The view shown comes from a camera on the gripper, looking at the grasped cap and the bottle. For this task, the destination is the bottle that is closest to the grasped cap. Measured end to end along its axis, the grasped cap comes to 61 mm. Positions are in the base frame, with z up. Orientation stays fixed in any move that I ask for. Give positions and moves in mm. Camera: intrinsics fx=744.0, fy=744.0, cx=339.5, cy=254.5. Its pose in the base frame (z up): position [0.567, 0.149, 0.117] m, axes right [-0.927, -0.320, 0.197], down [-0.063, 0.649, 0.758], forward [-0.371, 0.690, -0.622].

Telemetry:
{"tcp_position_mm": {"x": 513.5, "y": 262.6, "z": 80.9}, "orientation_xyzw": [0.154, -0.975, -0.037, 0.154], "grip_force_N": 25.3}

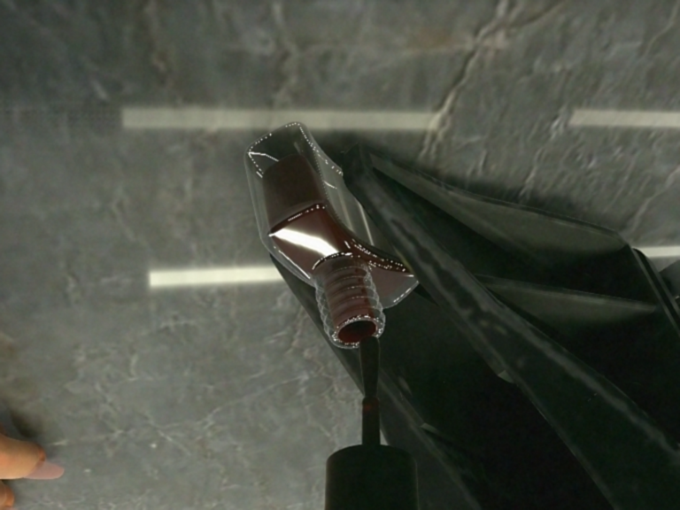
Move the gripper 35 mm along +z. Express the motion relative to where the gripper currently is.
{"x": 0.0, "y": 0.0, "z": 35.0}
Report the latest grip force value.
25.3 N
